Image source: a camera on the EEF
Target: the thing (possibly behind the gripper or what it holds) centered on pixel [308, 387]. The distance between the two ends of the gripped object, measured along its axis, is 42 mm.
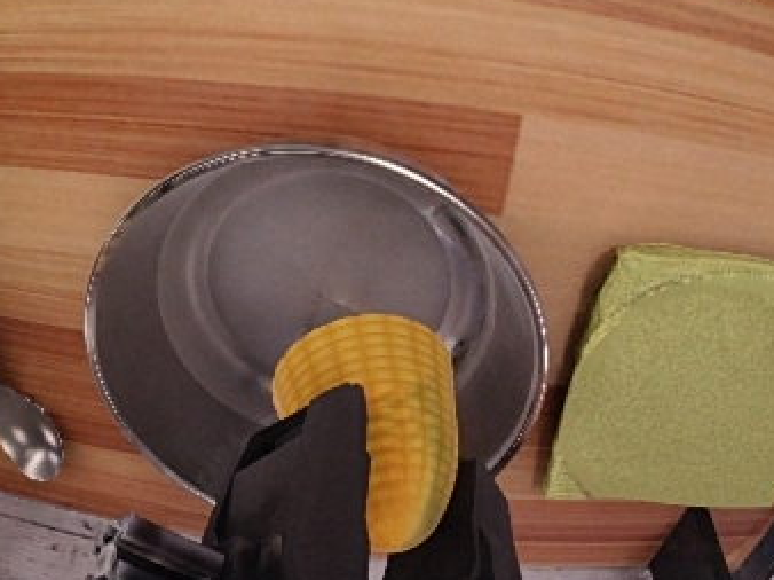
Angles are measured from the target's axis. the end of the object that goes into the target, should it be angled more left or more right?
right
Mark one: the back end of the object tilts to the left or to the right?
right
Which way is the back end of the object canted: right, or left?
It's canted right.
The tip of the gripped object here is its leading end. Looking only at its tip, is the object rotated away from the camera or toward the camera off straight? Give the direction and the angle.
Toward the camera, 3.3°
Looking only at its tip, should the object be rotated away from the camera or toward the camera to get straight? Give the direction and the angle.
Away from the camera, 3.3°
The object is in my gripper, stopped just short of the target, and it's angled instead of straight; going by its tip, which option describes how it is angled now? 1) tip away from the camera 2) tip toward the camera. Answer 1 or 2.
2
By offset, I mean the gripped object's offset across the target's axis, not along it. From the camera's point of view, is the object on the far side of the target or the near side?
The near side
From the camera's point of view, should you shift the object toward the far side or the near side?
The far side
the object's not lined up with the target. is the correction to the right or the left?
to the left
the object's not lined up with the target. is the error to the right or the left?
to the right
